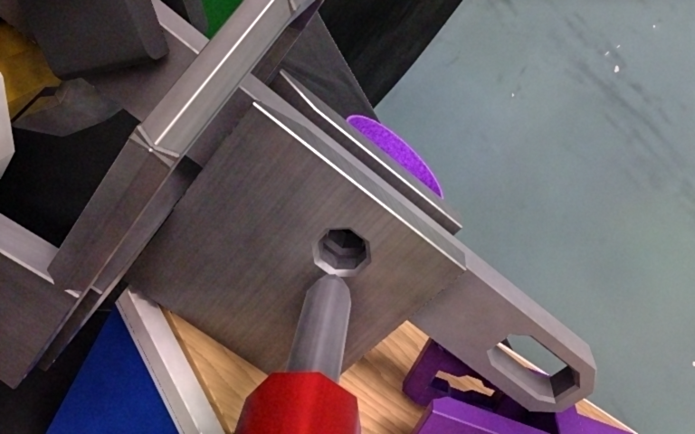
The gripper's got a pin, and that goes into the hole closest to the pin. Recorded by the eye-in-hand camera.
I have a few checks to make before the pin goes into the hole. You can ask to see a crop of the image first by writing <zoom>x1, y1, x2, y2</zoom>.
<zoom>220, 170, 430, 380</zoom>
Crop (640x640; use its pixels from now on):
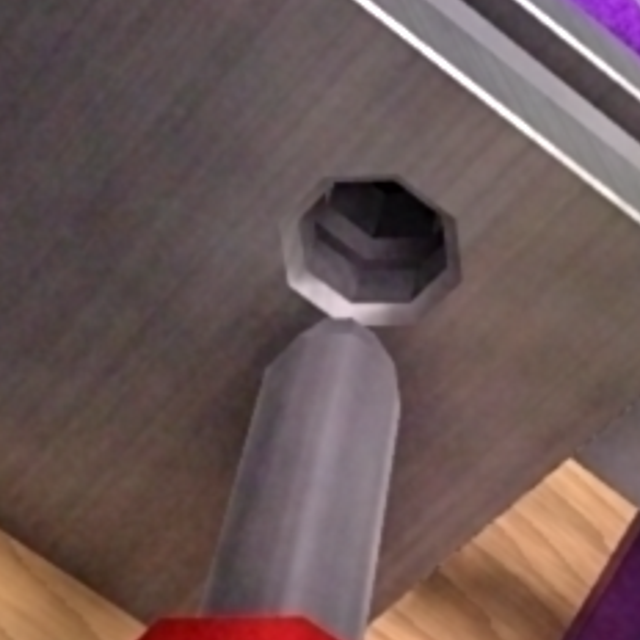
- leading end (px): [343, 343]
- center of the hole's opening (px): [371, 252]
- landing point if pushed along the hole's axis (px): [346, 331]

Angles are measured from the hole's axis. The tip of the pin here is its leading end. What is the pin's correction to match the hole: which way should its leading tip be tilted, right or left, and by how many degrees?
Right, 2 degrees

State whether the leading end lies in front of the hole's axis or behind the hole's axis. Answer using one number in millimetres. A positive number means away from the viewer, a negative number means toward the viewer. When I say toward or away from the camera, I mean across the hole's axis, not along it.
+7

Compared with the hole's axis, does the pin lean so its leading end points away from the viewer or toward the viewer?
away

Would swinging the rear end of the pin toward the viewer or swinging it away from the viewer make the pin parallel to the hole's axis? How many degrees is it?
away, 2°
